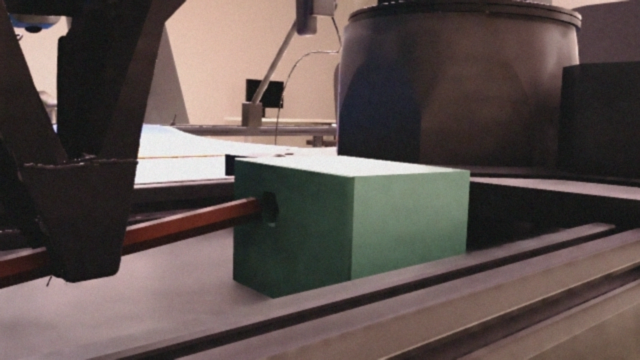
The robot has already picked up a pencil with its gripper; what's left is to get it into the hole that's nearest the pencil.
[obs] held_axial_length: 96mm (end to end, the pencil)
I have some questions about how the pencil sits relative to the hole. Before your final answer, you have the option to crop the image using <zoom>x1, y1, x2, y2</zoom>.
<zoom>120, 130, 310, 320</zoom>
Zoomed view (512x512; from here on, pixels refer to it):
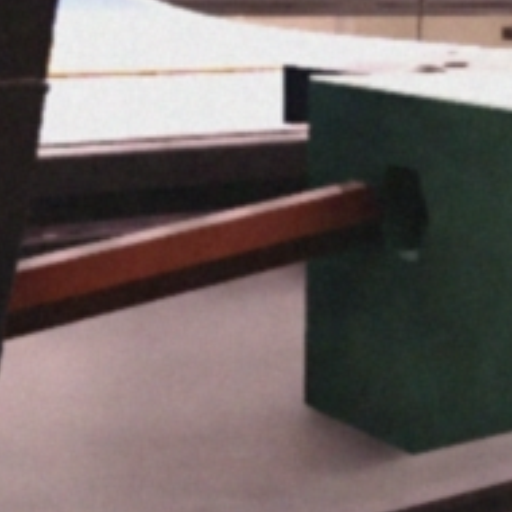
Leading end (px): [368, 210]
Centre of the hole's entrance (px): [401, 212]
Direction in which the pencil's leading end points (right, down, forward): [0.78, -0.18, 0.59]
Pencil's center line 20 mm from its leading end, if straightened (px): [193, 224]
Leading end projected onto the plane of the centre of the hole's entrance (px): [380, 209]
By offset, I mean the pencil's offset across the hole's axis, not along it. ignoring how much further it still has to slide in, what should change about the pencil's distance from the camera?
make it closer
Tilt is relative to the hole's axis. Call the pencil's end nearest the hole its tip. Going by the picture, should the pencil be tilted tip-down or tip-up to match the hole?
tip-down
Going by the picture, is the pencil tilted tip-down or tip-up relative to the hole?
tip-up
